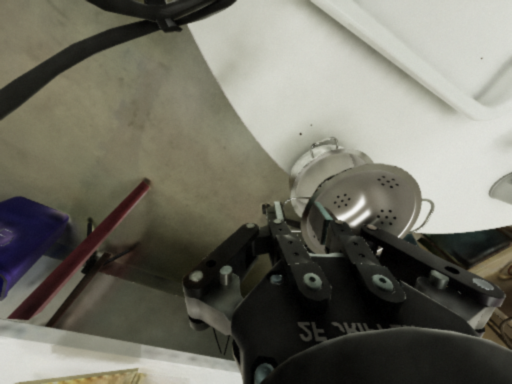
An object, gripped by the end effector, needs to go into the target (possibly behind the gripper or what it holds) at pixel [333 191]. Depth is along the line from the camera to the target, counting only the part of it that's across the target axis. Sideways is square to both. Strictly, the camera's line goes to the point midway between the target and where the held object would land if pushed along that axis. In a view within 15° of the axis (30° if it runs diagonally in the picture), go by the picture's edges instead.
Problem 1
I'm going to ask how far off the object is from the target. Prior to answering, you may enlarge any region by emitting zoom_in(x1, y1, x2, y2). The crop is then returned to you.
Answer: zoom_in(250, 130, 390, 270)
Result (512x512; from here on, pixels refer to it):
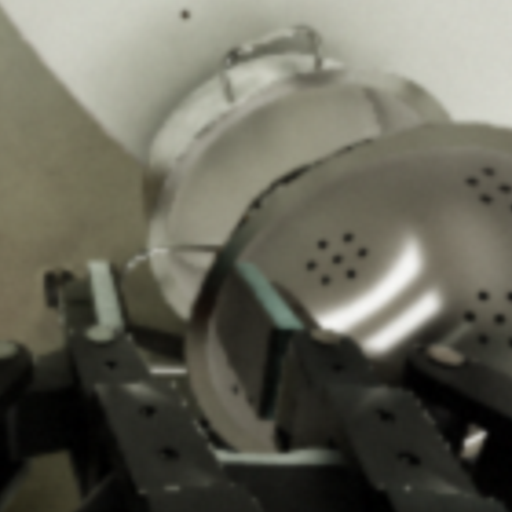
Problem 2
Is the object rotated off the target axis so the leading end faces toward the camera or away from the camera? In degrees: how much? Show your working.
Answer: If it were straight, the object would be seen about 43° from end-on
It's seen about 37° from end-on
Its tail end leans 43 - 37 = 6° toward the camera, so its leading end points away from the camera
So: 6° away
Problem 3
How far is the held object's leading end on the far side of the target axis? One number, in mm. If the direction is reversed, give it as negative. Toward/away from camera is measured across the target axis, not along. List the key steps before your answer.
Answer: Leading end at [326, 247], target at [305, 223]
Gap along the axis ≈ 18.4 mm
Pushed straight in, it lands at [297, 216]
Its miss has a component of 10.3 px toward the camera
Scale that way ≈ 2.5 px/mm
Offset = 10.3 / 2.5 = 4.1 mm
So: -4.1
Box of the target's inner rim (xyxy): [164, 84, 449, 334]
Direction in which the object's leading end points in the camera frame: [-0.01, -0.44, 0.90]
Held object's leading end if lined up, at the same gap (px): [334, 254]
